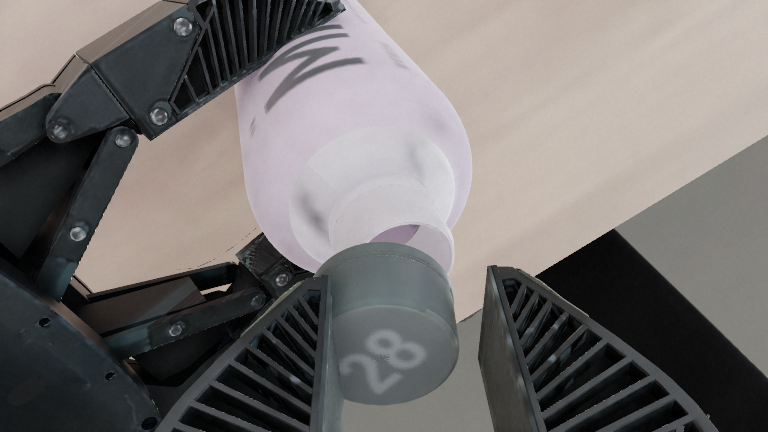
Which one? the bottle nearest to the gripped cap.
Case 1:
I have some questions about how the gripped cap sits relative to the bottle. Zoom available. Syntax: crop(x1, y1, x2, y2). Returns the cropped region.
crop(210, 130, 470, 390)
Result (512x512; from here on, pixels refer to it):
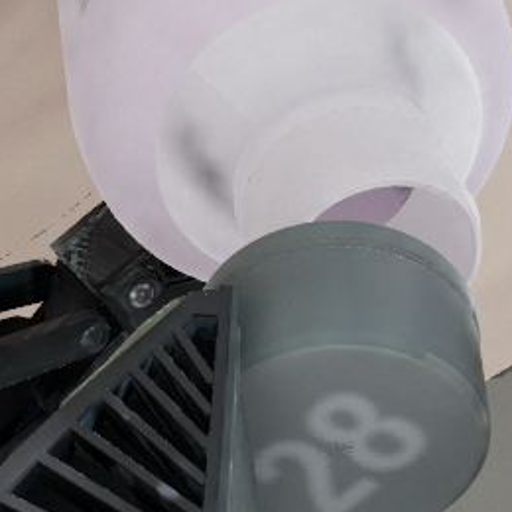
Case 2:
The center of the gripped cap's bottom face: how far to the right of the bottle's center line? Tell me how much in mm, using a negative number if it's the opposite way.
-7.0
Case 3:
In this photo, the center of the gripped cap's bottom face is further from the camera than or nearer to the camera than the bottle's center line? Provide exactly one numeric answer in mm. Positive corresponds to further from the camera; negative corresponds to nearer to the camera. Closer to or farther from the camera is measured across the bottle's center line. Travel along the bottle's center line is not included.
2.3
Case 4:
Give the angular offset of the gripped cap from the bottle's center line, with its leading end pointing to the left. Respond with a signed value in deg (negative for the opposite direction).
-12
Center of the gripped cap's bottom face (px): (335, 329)
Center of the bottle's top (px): (379, 268)
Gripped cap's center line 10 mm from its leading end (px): (337, 397)
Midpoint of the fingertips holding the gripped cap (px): (338, 370)
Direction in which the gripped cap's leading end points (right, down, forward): [-0.03, -0.57, 0.82]
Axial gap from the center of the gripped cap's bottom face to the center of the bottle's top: 3.9 mm
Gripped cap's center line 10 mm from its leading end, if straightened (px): (359, 394)
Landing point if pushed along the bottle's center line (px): (326, 306)
